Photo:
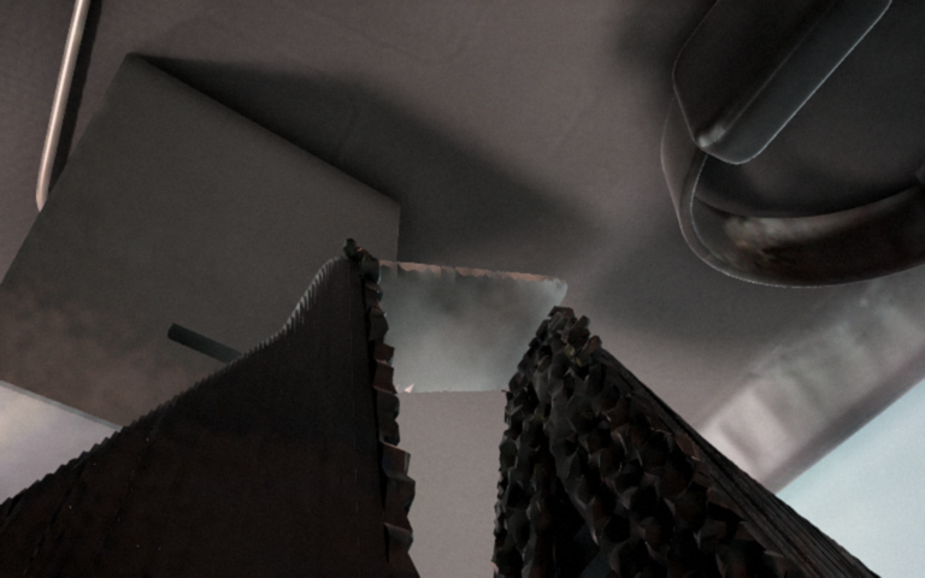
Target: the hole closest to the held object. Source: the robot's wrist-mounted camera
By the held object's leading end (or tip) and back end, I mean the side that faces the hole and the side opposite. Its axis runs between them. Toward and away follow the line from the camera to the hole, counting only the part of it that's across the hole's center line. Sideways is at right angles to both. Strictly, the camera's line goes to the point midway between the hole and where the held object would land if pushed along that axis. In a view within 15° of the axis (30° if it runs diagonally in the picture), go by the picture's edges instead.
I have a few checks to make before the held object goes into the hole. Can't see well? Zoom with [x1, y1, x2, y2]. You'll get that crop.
[130, 48, 660, 578]
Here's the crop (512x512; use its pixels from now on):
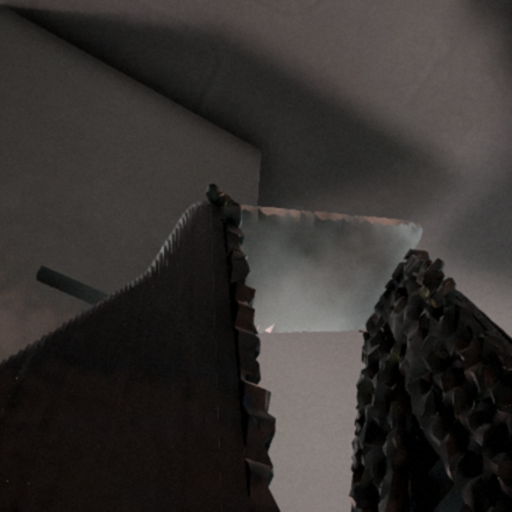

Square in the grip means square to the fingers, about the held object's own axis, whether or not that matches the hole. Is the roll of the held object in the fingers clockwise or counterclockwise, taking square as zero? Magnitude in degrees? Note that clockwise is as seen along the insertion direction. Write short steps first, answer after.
Across its leading end, its midline runs from (176, 332) to (362, 329)
Square in the fingers, that would run from (170, 299) to (374, 359)
So it's rolled about 25° counterclockwise
Answer: 25° counterclockwise

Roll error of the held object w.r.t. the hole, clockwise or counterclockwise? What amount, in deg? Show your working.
Across its leading end, its midline runs from (176, 332) to (362, 329)
Matched to the hole, that would run from (170, 302) to (374, 356)
So it's rolled about 22° counterclockwise
Answer: 22° counterclockwise

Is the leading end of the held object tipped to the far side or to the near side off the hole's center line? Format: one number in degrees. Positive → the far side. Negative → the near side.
-3

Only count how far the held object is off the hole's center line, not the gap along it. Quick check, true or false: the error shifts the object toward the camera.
True

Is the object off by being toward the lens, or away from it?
Toward the lens, 15.5 mm.

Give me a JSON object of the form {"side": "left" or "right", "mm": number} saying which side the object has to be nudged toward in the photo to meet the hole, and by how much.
{"side": "left", "mm": 18.4}

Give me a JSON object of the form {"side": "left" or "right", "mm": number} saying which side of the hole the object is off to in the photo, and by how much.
{"side": "right", "mm": 18.4}

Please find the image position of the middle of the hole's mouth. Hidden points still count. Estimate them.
(126, 310)

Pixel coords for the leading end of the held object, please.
(275, 330)

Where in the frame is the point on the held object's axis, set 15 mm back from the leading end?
(319, 244)

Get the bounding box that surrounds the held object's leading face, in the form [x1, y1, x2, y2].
[174, 325, 364, 336]

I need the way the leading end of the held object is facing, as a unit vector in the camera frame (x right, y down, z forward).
[-0.39, 0.78, 0.49]

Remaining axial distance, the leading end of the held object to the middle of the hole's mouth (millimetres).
32.1 mm

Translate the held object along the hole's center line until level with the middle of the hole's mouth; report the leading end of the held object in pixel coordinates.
(159, 441)

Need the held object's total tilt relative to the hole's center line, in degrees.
16
